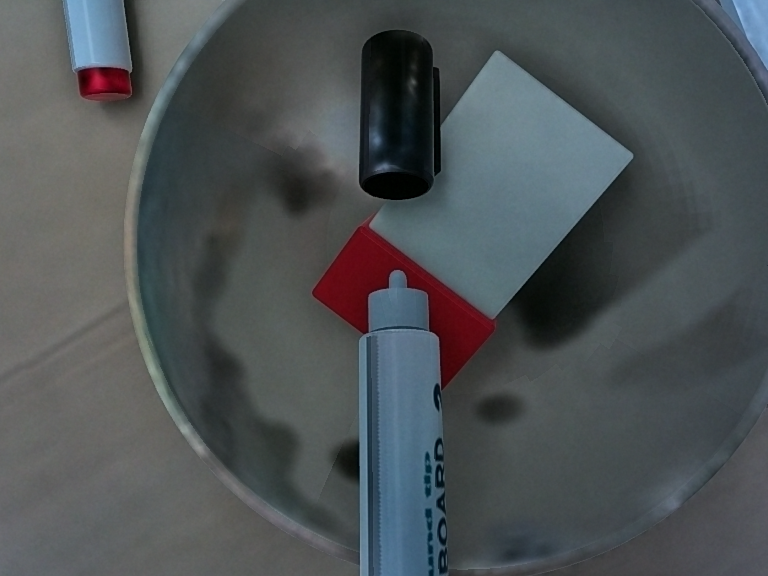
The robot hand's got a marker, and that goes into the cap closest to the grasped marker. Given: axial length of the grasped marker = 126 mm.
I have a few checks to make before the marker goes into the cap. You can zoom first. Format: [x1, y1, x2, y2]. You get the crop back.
[200, 30, 640, 470]
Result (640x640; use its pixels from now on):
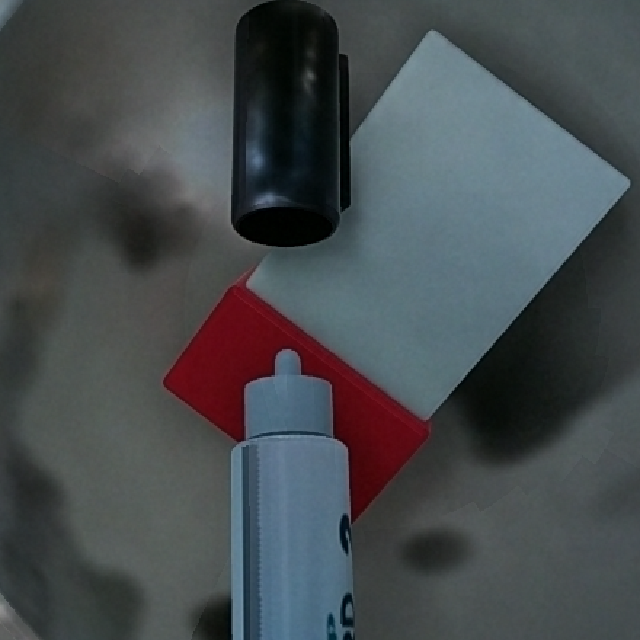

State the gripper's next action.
Move the marker 0.2 cm to the near side. Then guide it straight in.

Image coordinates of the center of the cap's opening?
(285, 228)

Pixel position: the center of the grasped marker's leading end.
(287, 349)

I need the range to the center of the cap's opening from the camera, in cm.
13.5 cm

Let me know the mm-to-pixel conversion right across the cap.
7.4

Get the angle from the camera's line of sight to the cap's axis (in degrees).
66

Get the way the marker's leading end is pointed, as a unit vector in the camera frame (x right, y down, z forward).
[-0.02, -0.96, 0.29]

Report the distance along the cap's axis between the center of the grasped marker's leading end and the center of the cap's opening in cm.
1.7 cm

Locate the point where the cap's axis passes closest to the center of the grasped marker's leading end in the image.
(285, 345)

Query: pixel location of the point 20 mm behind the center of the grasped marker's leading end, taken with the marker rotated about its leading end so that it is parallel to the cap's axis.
(286, 500)

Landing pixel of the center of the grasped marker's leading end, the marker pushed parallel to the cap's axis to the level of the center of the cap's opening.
(287, 233)
